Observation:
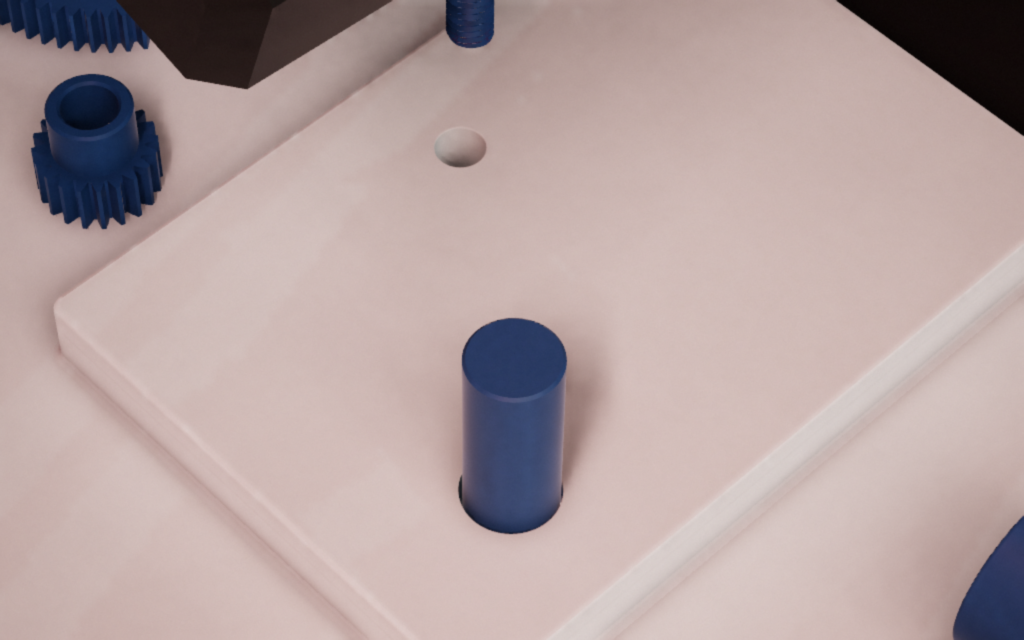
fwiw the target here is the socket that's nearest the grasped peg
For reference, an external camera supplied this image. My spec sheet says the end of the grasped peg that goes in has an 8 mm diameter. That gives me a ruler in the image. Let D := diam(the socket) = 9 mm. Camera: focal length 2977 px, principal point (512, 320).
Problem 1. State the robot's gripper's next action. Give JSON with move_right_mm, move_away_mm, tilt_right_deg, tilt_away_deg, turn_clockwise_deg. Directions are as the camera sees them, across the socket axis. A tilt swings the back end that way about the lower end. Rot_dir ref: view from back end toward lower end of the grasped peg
{"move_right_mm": -1.7, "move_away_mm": 1.1, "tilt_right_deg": 0, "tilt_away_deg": -6, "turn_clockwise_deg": 0}
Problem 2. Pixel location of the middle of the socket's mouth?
(460, 146)
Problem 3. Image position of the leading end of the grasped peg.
(469, 32)
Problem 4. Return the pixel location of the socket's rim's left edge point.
(434, 147)
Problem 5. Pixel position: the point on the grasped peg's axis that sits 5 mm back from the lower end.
(470, 10)
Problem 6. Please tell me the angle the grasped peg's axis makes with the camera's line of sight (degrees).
48°
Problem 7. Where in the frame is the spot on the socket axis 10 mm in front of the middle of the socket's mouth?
(460, 109)
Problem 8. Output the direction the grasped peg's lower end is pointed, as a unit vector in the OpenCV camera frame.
[-0.02, 0.68, 0.73]
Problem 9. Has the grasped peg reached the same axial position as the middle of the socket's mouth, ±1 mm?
No
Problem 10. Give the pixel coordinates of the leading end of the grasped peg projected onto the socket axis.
(459, 27)
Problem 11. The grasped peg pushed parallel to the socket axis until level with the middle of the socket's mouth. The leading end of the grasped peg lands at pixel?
(469, 151)
